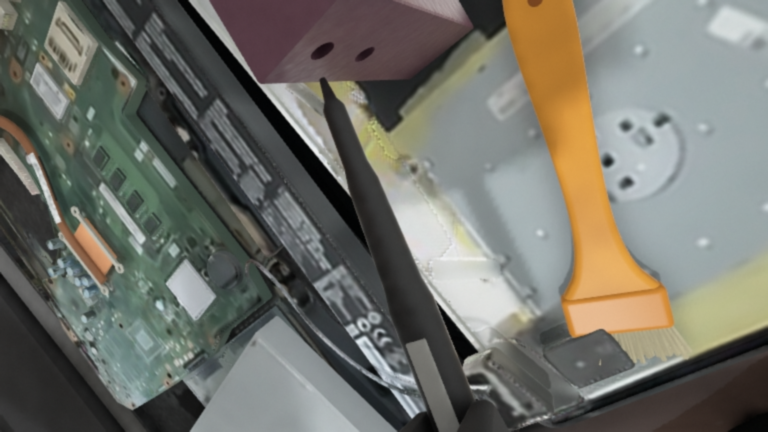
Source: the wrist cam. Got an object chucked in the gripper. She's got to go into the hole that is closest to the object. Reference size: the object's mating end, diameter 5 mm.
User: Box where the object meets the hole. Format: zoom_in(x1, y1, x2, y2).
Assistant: zoom_in(190, 0, 430, 240)
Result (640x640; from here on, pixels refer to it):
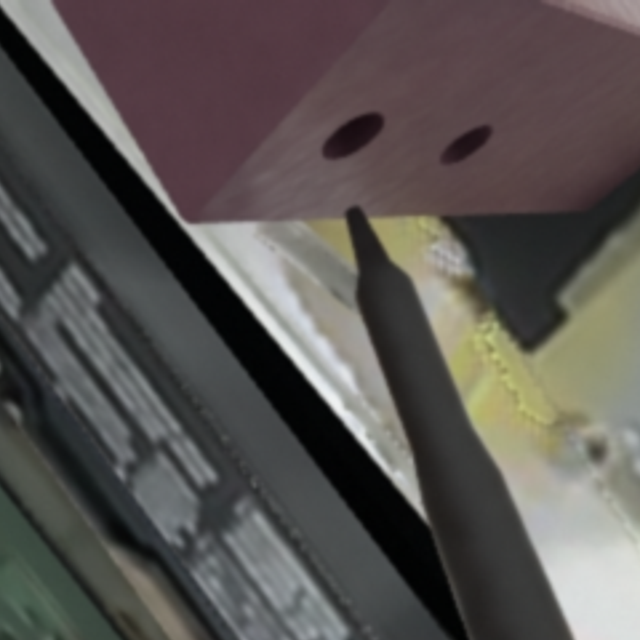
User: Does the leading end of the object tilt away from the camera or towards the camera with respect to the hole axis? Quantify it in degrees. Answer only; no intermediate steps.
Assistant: Away, 9.4°
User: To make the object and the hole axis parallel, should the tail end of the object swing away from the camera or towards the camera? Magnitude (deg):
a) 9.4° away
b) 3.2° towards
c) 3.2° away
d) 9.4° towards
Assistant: a
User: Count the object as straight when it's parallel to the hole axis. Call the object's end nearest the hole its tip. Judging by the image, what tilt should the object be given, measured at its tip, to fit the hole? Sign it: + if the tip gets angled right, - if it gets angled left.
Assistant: -8.6°
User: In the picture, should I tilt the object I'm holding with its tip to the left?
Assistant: Yes
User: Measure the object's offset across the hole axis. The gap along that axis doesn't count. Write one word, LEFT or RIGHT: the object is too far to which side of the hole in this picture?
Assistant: LEFT
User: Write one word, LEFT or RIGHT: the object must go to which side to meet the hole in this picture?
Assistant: RIGHT
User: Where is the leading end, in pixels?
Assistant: (353, 211)
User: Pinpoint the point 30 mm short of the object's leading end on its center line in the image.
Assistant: (490, 559)
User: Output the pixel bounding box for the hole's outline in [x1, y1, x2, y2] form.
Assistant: [321, 112, 384, 159]
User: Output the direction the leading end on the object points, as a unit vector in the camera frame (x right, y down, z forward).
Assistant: [-0.37, -0.92, 0.12]
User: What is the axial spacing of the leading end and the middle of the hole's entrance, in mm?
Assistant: 5 mm
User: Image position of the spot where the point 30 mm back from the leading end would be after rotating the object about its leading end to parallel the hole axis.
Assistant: (546, 536)
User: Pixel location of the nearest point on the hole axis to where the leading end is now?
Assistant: (385, 190)
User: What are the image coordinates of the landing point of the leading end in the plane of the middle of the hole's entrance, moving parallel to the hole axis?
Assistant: (320, 157)
